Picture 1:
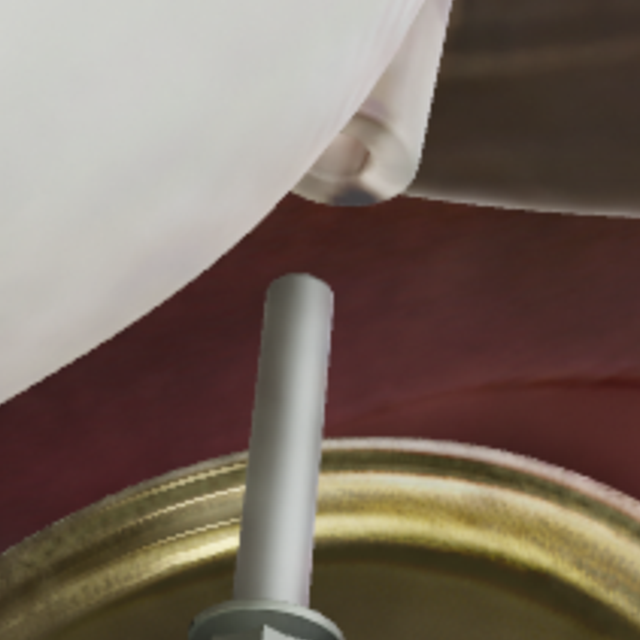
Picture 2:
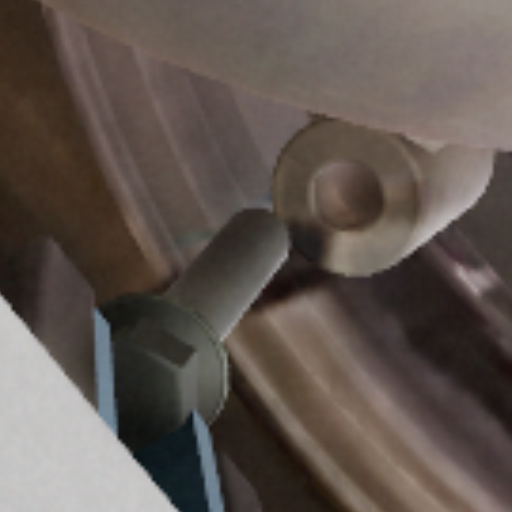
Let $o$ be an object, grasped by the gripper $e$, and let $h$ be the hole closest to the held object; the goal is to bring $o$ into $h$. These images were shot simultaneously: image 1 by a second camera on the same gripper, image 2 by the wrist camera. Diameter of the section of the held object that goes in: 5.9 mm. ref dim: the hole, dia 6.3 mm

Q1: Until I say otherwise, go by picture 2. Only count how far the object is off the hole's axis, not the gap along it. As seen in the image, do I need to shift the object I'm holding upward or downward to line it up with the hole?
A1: upward

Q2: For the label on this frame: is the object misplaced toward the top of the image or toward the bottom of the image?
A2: Bottom

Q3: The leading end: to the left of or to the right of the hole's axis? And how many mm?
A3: left, 4 mm

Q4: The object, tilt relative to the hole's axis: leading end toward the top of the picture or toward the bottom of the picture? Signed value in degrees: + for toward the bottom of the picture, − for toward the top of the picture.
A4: -3.5

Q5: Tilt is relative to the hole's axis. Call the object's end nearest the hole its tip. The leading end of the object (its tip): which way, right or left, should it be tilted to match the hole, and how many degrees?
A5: Right, 5.7°

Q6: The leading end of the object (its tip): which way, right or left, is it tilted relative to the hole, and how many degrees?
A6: Left, 5.7°
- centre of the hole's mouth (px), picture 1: (333, 157)
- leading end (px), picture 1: (300, 291)
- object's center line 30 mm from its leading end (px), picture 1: (270, 592)
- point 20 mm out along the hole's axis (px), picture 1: (294, 341)
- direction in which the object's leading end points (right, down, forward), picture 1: [0.08, -0.71, 0.70]
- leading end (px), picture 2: (258, 237)
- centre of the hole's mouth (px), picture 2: (346, 197)
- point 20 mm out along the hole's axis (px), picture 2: (275, 247)
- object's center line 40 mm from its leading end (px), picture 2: (127, 396)
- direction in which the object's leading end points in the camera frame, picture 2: [0.15, -0.28, 0.95]
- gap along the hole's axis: 12 mm
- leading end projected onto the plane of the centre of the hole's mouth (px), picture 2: (301, 208)
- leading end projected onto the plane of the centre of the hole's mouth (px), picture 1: (323, 186)

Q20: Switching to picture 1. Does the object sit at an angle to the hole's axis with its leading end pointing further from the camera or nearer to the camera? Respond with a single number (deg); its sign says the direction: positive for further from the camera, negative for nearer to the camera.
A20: 4.0

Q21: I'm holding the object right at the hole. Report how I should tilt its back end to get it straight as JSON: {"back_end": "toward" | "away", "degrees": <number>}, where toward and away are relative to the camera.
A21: {"back_end": "away", "degrees": 4.0}
